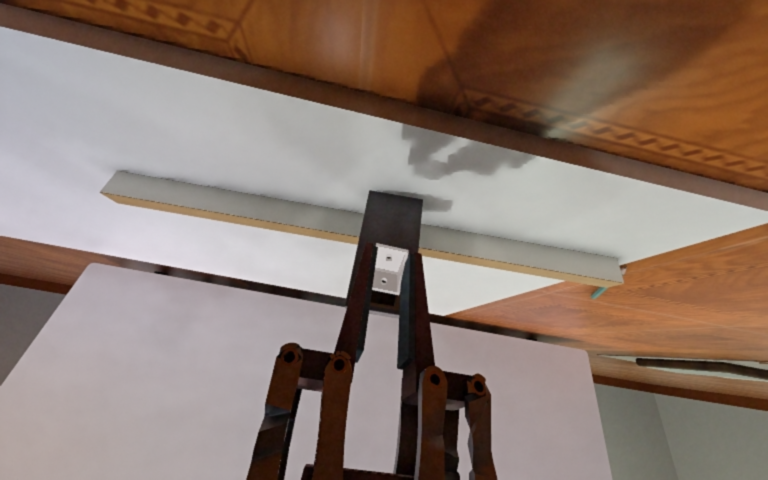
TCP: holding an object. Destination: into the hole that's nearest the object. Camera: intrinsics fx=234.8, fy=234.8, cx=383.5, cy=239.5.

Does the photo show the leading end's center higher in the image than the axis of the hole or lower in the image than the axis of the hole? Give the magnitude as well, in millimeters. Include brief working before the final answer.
Leading end at [383, 280], hole at [383, 290]
Gap along the axis ≈ 28.4 mm
Pushed straight in, it lands at [380, 289]
Its miss has a component of 0.5 px up in the image
Scale that way ≈ 1.29 px/mm
Offset = 0.5 / 1.29 = 0.4 mm
Answer: higher, 0.4 mm
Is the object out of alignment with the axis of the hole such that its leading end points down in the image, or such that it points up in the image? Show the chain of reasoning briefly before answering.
Leading end at [383, 280]
20 mm back along its center line: [391, 259]
If it were straight, that would be at [386, 271]
The difference has a component of 13.0 px up in the image
At about 1.6 px/mm, that's 13.0 / 1.6 = 8.1 mm
Its tail end leans asin(8.1 / 20) = 24° that way, so its leading end points down in the image
Answer: down
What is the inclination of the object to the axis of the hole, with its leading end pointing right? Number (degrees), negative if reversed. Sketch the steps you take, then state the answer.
Leading end at [383, 280]
20 mm back along its center line: [391, 259]
If it were straight, that would be at [386, 271]
The difference has a component of 5.1 px right
At about 1.66 px/mm, that's 5.1 / 1.66 = 3.1 mm
Its tail end leans asin(3.1 / 20) = 9° that way, so its leading end points left
Answer: -9
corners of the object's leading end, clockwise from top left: [369, 266], [399, 272], [398, 295], [366, 288]
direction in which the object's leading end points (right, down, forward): [-0.23, 0.74, 0.64]
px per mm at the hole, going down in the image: 1.3
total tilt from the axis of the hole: 26°
